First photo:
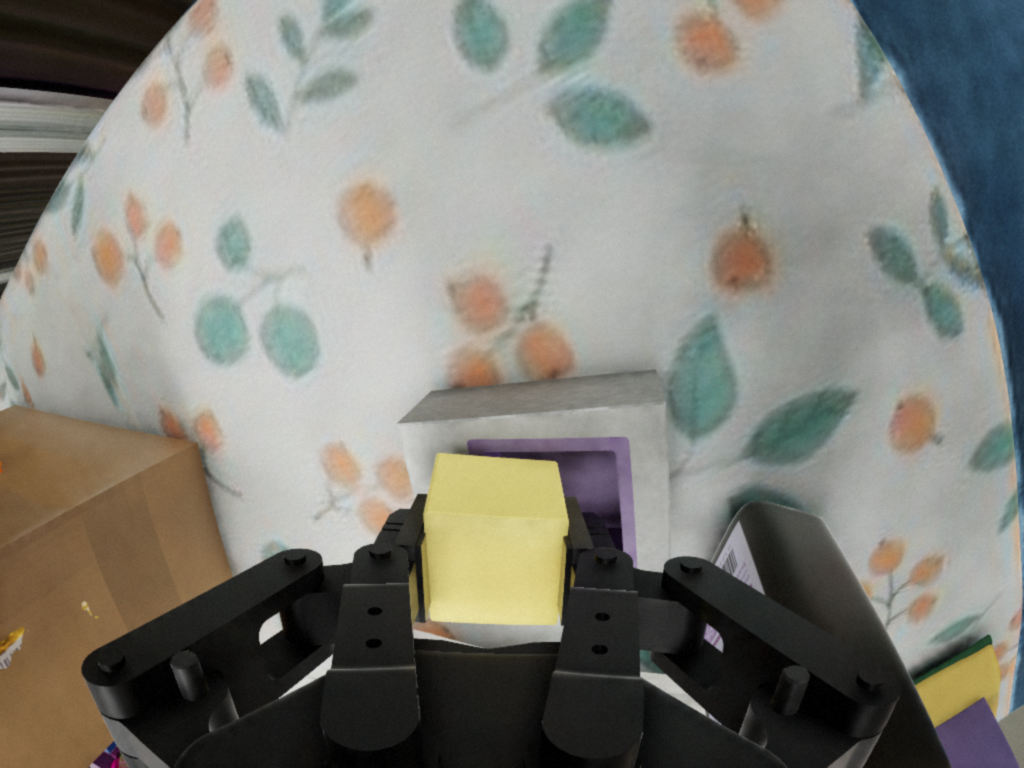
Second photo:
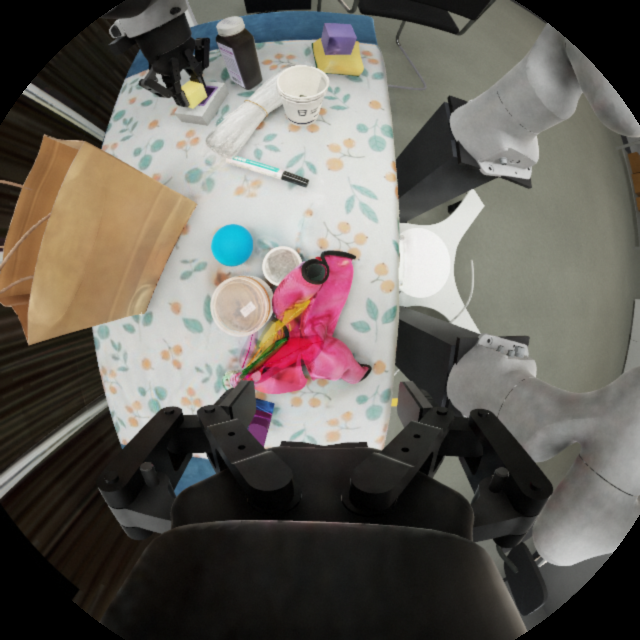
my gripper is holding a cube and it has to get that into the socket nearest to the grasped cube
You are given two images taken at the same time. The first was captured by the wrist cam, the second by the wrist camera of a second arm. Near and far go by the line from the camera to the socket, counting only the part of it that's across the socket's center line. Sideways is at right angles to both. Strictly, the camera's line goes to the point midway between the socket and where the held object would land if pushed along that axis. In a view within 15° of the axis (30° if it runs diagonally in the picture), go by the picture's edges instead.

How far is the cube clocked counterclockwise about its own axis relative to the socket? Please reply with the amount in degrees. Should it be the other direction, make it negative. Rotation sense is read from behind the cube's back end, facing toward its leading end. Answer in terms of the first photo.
-10
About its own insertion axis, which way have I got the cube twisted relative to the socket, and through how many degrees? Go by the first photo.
Clockwise, through 10 degrees.
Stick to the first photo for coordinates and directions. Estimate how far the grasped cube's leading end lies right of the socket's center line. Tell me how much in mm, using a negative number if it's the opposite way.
-18
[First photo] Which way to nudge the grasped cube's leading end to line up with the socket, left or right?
right
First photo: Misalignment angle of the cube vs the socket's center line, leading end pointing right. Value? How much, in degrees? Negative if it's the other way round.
-10
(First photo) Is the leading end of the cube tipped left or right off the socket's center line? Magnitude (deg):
left, 10°
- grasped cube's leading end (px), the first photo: [496, 508]
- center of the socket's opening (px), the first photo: [555, 509]
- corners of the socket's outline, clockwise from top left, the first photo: [482, 453], [615, 443], [623, 560], [503, 564]
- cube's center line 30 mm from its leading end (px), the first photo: [494, 566]
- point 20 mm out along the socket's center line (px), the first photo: [547, 545]
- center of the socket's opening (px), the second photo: [200, 95]
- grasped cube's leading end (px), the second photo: [193, 100]
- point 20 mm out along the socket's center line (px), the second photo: [196, 88]
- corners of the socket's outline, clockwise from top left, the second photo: [197, 86], [215, 88], [204, 104], [186, 102]
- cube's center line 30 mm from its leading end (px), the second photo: [189, 89]
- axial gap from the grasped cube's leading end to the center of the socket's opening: 4 mm
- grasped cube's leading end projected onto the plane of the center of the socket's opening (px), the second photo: [194, 101]
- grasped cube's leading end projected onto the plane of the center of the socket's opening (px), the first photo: [499, 502]
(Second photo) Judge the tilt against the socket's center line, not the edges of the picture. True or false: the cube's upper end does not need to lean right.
true
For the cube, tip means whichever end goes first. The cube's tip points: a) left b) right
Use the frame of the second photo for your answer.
a
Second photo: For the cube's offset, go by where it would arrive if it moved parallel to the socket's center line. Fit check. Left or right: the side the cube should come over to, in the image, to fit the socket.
Right
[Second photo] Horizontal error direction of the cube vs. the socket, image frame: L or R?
L
